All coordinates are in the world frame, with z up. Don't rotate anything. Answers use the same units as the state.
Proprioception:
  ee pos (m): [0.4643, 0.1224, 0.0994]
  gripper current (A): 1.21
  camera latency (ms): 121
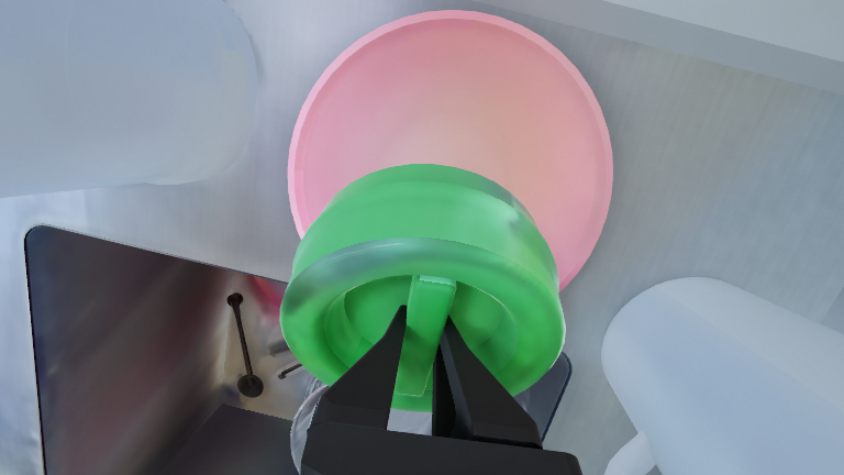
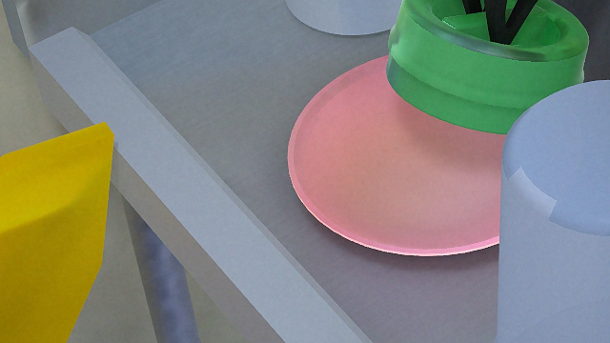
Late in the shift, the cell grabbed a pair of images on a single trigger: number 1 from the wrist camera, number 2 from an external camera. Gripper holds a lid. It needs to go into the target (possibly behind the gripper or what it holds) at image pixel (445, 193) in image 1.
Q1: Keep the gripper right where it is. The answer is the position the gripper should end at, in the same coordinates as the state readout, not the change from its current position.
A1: [0.4643, 0.1224, 0.0994]
